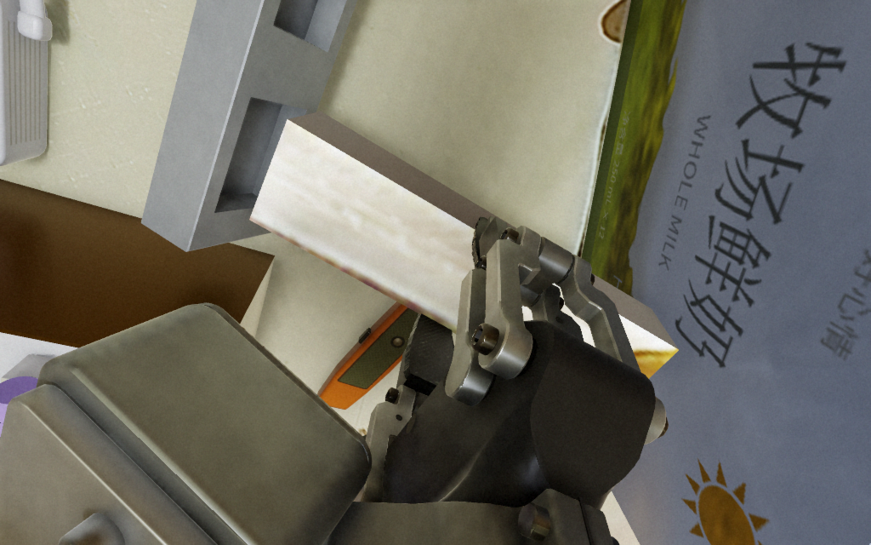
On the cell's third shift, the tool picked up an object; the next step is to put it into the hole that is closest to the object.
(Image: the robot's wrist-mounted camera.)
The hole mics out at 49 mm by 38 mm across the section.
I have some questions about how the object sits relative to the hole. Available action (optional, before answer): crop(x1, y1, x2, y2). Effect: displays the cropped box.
crop(60, 0, 510, 450)
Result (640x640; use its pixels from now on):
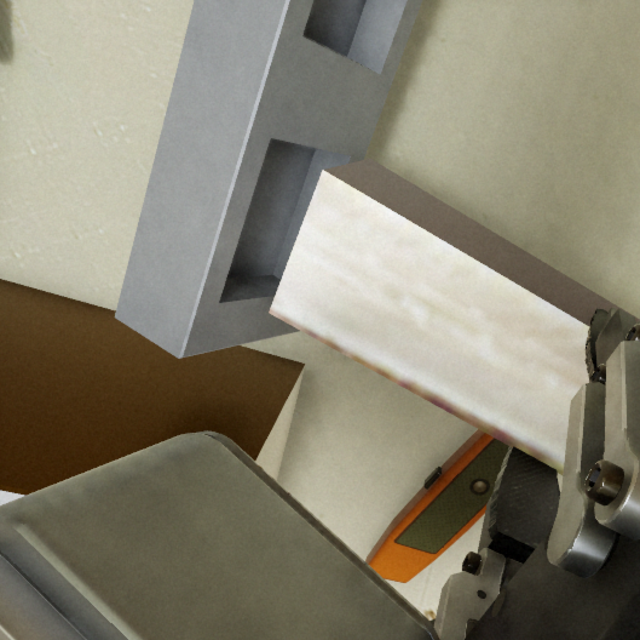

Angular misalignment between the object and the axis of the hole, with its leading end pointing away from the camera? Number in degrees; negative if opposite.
-14

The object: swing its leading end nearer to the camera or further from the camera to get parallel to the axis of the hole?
further

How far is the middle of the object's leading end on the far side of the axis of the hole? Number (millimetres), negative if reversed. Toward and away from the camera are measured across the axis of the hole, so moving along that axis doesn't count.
2

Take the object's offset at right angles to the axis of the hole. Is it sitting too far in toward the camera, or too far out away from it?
Too far out away from it

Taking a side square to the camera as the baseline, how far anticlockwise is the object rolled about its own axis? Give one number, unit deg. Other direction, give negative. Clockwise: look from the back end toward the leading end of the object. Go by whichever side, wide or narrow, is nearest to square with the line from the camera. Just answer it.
22

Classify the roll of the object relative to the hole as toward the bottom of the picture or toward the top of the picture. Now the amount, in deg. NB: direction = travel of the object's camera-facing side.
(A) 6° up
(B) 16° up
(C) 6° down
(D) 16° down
C

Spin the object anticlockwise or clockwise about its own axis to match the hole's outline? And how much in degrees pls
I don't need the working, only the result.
clockwise, 6°

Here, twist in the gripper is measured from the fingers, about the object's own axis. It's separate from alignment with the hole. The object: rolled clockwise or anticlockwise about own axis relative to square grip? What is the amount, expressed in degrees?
clockwise, 1°

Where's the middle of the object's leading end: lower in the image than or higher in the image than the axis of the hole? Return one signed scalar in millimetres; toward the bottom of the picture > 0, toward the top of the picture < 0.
-3
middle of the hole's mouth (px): (288, 225)
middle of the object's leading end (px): (321, 233)
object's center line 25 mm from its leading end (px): (394, 275)
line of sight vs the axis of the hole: 57°
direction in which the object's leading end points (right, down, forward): [-0.86, -0.49, -0.12]
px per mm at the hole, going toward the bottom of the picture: 3.3
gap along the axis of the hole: 9 mm
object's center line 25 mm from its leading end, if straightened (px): (388, 273)
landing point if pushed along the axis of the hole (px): (296, 218)
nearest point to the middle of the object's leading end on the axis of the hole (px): (313, 240)
